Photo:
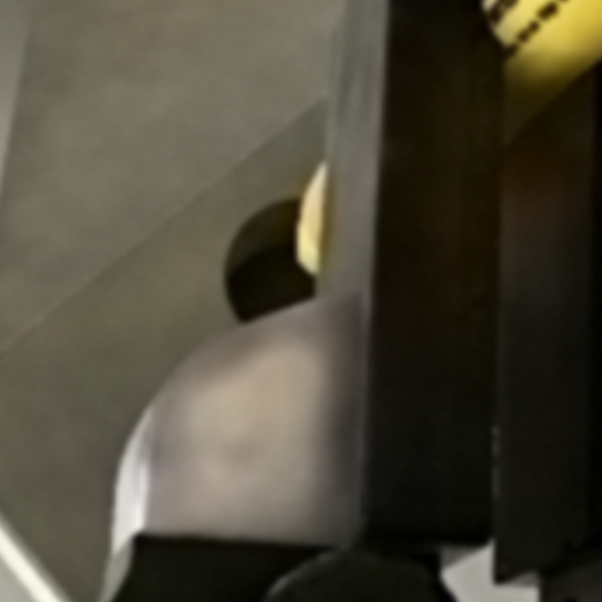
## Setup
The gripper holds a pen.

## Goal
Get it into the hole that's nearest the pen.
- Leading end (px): (319, 253)
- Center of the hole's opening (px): (303, 274)
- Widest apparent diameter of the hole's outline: 159 px
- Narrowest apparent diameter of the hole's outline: 154 px
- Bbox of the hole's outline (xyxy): [224, 198, 382, 352]
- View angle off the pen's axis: 16 deg
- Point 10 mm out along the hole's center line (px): (312, 246)
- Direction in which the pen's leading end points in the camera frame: [-0.29, 0.36, 0.89]
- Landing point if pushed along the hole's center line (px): (318, 257)

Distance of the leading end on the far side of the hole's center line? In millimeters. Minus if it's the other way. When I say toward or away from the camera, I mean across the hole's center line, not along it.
2.0

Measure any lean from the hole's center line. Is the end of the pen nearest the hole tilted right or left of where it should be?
left

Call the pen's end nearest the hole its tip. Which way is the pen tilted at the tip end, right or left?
Left

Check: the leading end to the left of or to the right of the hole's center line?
Right

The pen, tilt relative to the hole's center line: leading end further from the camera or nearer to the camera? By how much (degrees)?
1 deg further
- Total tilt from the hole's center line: 7 deg
